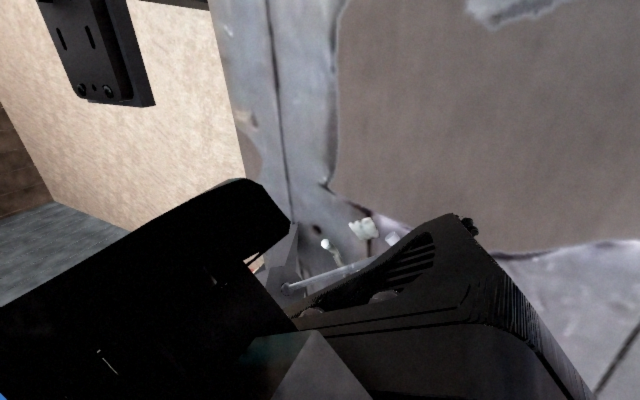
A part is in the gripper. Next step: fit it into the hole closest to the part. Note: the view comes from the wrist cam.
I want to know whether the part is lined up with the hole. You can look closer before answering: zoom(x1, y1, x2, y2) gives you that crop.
zoom(230, 240, 330, 340)
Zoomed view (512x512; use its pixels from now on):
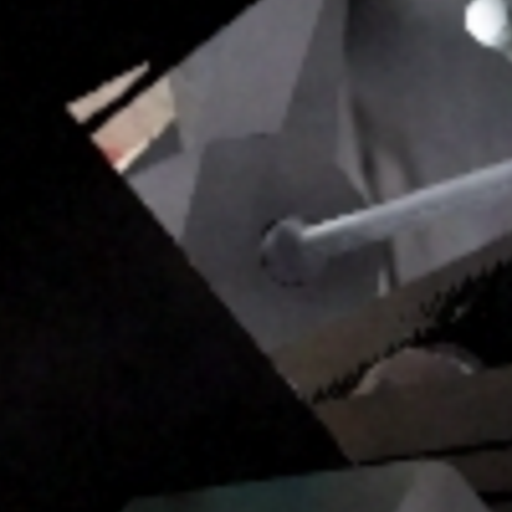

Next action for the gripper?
Swing the part's rear end 6 degrees away from the camera, pivoting on its leading end. Shift the part 0.6 mm away from the camera. Then push it straight in.

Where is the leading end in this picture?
[287, 253]

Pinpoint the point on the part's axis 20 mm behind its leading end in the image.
[378, 222]

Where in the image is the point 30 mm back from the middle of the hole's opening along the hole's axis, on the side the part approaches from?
[445, 192]

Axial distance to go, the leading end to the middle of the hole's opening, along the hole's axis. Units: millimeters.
0.8 mm

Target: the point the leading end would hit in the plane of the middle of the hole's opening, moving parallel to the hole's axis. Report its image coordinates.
[283, 255]

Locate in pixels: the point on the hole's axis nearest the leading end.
[290, 251]
